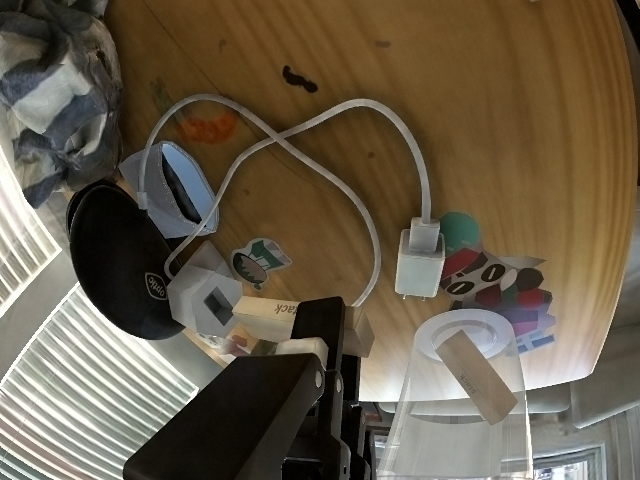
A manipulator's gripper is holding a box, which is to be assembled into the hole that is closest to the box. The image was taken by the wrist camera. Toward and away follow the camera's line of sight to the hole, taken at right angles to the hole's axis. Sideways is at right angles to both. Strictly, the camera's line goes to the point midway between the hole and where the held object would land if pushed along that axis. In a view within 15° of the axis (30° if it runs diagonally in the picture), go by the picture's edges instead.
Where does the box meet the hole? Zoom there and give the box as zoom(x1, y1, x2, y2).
zoom(180, 200, 450, 470)
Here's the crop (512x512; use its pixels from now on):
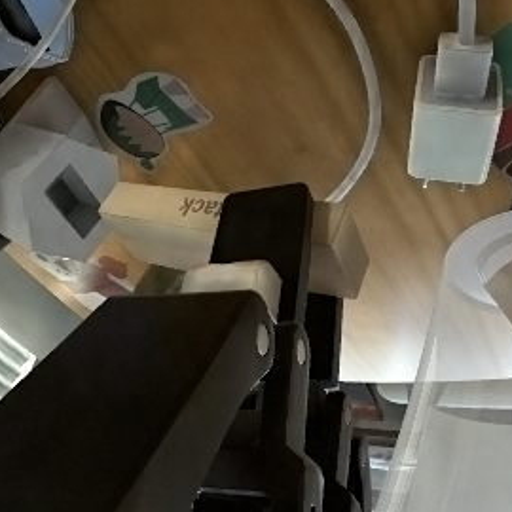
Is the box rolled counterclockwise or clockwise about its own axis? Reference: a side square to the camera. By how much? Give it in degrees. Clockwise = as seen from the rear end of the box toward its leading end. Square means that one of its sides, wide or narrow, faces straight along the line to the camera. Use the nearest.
clockwise, 33°
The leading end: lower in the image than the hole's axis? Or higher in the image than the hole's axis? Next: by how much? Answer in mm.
0.0 mm
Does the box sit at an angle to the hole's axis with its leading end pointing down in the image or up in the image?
down
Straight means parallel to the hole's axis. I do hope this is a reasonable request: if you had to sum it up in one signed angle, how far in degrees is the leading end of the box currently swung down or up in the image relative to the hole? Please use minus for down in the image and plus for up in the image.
-7°
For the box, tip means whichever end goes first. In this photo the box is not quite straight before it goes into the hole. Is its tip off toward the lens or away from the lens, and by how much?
Toward the lens, 2°
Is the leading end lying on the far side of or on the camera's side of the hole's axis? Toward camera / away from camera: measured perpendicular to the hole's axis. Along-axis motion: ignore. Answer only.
camera's side
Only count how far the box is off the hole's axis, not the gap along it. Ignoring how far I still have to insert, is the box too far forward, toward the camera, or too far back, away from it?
It's too far forward.
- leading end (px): (127, 221)
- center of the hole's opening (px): (76, 202)
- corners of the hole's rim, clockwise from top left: (69, 162), (106, 211), (83, 239), (43, 191)
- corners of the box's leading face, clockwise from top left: (118, 180), (154, 230), (136, 260), (96, 211)
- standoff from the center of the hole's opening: 30.8 mm
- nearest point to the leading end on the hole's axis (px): (131, 223)
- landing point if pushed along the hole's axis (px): (72, 200)
